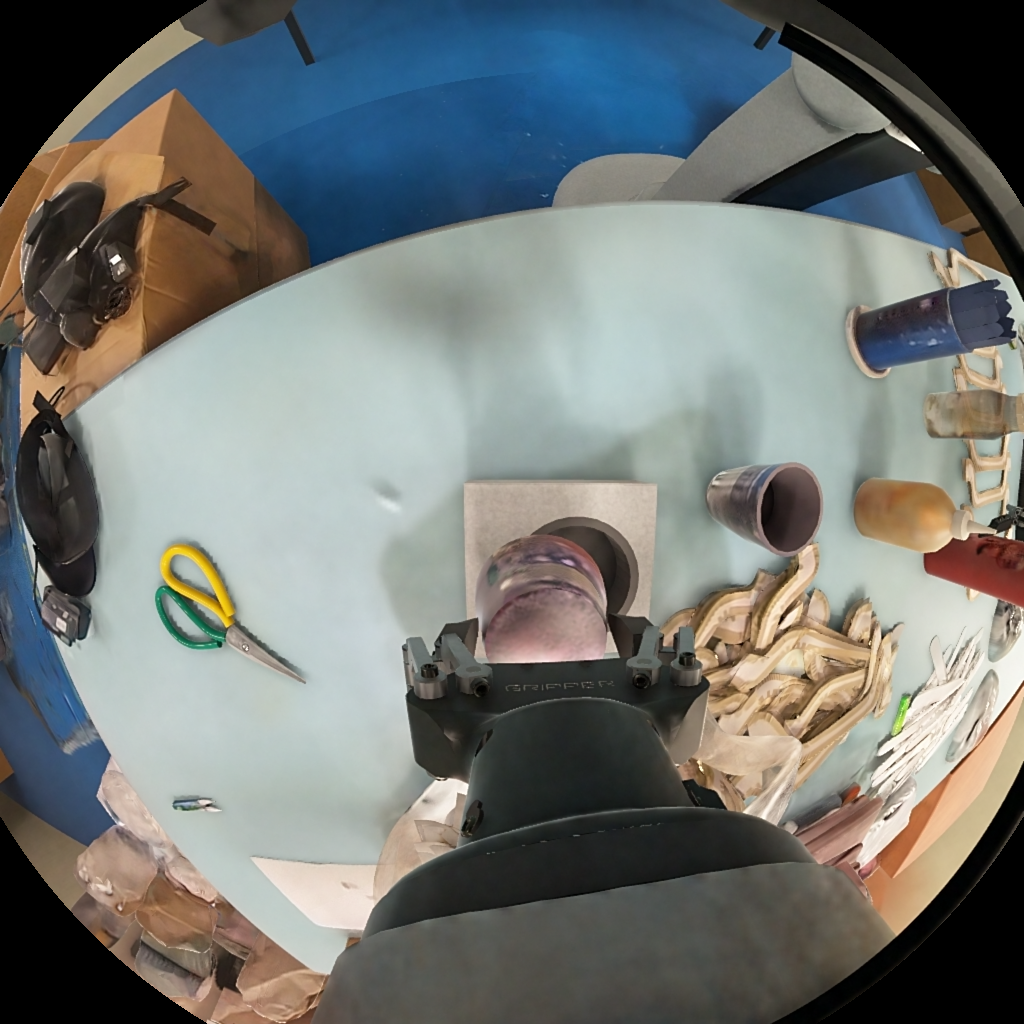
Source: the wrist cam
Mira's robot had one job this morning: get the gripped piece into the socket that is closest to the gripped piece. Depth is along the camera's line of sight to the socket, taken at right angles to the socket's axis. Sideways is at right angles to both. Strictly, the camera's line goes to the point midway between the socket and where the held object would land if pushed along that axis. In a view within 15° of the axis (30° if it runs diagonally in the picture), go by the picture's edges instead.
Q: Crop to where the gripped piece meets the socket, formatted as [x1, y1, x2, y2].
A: [390, 410, 690, 710]
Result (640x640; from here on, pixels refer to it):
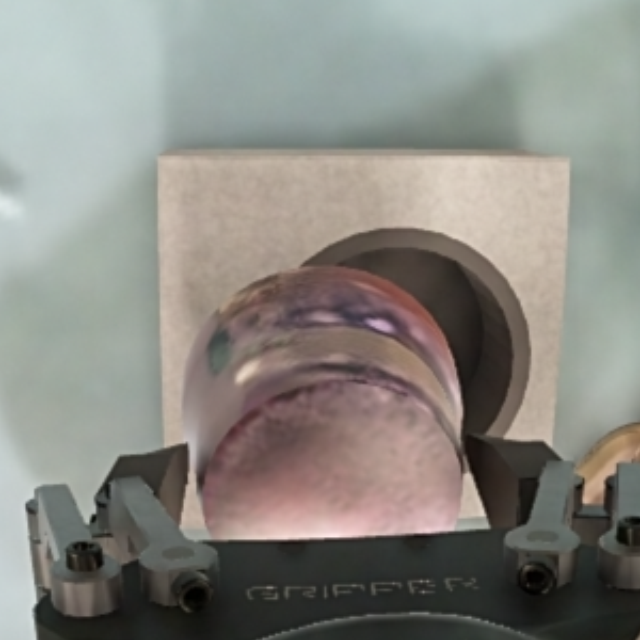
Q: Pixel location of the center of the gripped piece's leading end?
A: (319, 399)
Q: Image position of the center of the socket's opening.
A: (394, 370)
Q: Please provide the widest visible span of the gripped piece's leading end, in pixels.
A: 275 px
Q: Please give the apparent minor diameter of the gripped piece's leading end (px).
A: 250 px
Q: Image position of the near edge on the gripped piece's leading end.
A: (257, 279)
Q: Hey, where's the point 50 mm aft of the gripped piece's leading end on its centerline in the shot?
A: (330, 479)
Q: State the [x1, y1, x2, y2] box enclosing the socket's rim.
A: [270, 247, 513, 482]
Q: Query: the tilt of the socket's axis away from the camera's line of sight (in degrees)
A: 21°
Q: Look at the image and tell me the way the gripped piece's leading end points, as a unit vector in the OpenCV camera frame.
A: [0.01, -0.20, 0.98]
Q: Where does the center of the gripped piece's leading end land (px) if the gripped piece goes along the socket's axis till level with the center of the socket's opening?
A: (308, 365)
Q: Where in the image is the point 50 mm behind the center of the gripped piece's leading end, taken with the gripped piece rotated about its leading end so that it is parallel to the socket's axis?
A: (341, 466)
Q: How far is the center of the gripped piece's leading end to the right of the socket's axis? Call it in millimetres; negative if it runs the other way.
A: -25.6
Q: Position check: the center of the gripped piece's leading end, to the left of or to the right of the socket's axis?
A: Left
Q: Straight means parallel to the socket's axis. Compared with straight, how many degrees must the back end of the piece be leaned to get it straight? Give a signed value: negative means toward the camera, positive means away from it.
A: -3°
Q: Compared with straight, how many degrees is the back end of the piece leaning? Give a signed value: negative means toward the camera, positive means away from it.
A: +3°
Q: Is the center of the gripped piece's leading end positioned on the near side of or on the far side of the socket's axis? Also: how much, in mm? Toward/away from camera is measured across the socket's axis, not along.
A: Near side, 15.1 mm
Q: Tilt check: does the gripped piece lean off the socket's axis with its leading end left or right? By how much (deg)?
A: Right, 4°
